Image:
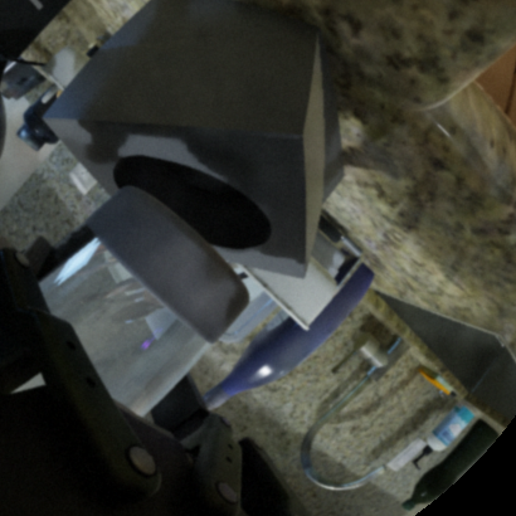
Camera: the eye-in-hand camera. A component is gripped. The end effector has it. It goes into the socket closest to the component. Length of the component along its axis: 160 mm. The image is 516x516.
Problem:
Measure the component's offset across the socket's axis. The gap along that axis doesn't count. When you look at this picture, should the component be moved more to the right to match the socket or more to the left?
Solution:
left

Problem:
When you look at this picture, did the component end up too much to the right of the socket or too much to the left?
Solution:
right

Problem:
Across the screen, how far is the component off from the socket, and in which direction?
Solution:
5.8 mm to the right

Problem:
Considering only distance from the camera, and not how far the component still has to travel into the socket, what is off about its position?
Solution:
It is too close to the camera

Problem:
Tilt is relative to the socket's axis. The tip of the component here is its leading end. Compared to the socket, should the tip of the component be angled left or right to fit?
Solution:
Left.

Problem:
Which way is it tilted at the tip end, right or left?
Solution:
right

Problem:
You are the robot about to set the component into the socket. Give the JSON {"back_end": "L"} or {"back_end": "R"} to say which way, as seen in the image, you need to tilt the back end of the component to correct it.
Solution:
{"back_end": "R"}

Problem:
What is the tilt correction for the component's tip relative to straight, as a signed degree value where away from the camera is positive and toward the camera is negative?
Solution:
+7°

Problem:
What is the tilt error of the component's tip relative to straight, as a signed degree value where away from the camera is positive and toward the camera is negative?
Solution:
-7°
